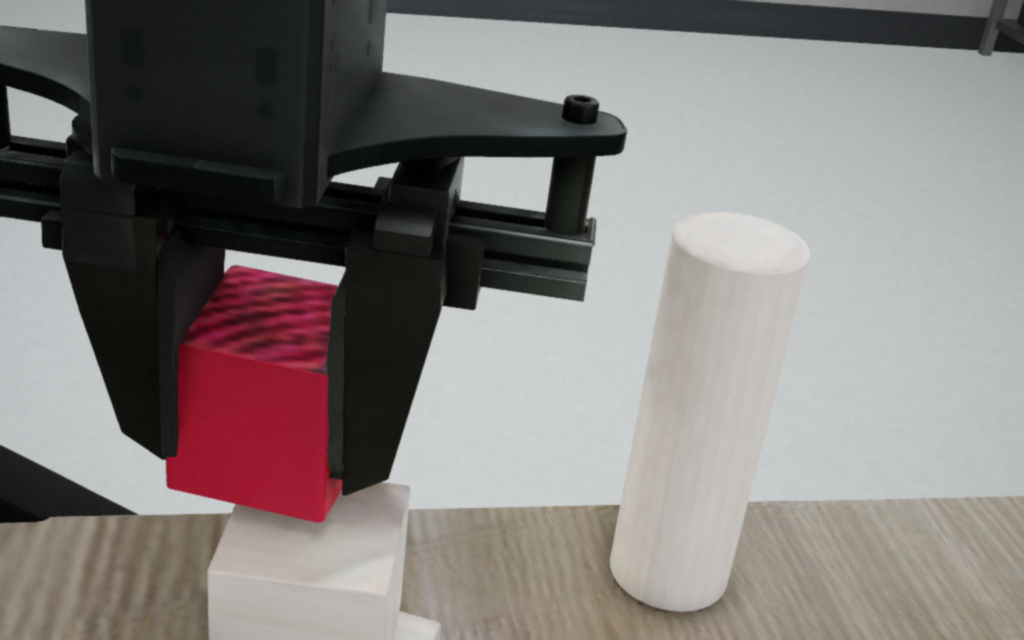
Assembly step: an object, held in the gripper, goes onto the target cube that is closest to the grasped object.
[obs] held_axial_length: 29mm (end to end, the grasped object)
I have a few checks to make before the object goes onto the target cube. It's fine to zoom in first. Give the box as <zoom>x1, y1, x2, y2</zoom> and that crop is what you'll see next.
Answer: <zoom>0, 140, 500, 640</zoom>
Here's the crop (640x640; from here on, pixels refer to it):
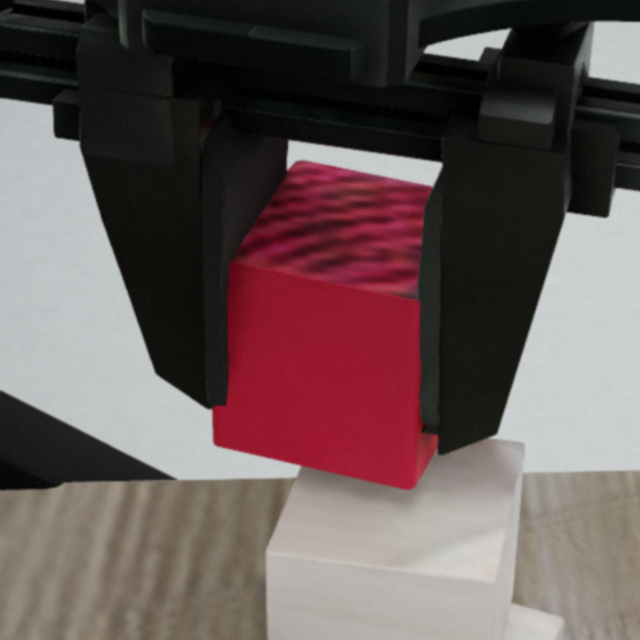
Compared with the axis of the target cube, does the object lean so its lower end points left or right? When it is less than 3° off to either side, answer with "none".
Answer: none
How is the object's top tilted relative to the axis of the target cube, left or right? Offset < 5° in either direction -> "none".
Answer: none
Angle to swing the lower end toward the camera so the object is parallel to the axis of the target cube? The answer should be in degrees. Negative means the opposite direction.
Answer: 0
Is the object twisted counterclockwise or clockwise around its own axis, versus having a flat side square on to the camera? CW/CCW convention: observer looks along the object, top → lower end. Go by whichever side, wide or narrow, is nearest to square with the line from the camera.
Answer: clockwise
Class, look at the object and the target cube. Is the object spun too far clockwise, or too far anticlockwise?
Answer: clockwise
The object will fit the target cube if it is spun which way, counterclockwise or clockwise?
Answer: counterclockwise
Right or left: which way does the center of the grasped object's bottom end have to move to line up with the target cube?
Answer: right
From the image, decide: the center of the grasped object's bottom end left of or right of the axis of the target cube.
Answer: left
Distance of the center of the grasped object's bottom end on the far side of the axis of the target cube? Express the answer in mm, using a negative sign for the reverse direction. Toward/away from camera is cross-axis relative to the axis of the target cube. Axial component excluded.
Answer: 12.7
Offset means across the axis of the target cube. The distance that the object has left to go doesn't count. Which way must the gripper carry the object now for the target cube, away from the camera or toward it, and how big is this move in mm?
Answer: Toward the camera, 12.7 mm.
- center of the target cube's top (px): (403, 491)
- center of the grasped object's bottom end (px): (351, 407)
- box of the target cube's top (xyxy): [262, 414, 527, 579]
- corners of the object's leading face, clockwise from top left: (297, 333), (479, 373), (413, 492), (209, 445)
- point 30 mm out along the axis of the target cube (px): (409, 305)
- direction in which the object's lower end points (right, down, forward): [-0.11, 0.87, 0.49]
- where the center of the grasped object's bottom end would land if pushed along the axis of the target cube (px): (351, 434)
